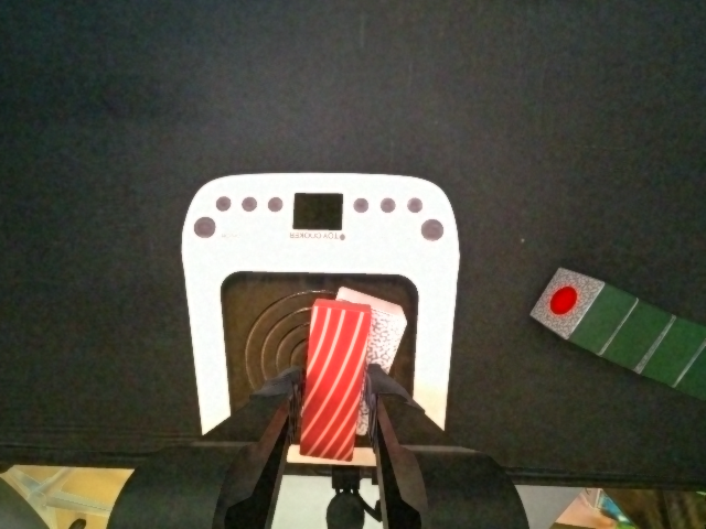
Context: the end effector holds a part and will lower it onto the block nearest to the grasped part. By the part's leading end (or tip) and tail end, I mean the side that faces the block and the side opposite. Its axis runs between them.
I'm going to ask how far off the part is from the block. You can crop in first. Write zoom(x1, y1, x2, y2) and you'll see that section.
zoom(210, 250, 460, 500)
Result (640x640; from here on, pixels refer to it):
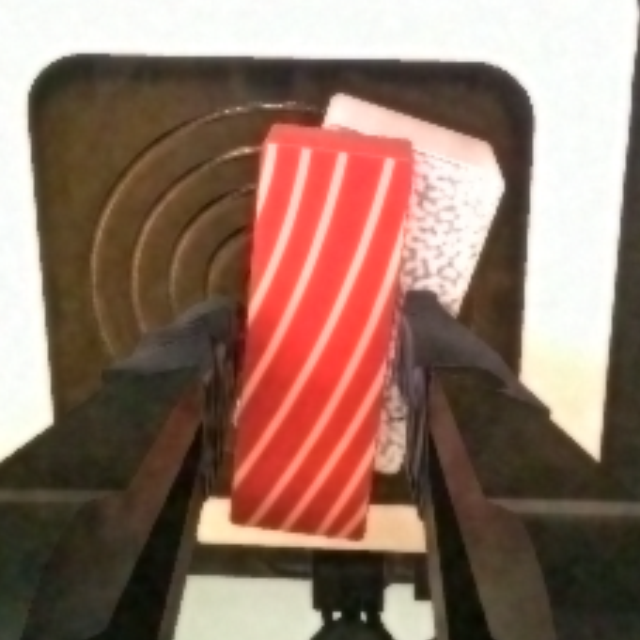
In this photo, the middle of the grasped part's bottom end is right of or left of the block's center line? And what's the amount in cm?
0.76 cm left
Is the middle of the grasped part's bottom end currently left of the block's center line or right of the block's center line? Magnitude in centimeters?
0.76 cm left
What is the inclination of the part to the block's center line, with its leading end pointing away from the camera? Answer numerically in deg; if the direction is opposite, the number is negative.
0
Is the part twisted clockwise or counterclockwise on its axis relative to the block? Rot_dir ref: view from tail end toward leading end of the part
counterclockwise
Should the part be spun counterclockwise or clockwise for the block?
Clockwise
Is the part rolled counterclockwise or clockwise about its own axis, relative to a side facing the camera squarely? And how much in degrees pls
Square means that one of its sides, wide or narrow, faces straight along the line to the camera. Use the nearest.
3° counterclockwise
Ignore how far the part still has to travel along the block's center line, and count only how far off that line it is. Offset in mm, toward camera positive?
3.3 mm
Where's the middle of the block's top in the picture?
(362, 308)
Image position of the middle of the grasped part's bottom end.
(321, 319)
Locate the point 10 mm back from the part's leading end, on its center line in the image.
(316, 353)
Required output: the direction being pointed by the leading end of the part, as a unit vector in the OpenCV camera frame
[0.04, -0.20, 0.98]
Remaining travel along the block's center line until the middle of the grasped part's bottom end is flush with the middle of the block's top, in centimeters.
1.07 cm
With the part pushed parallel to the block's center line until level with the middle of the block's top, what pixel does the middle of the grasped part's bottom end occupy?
(327, 289)
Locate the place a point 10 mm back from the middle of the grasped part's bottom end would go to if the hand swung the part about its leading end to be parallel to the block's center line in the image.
(316, 353)
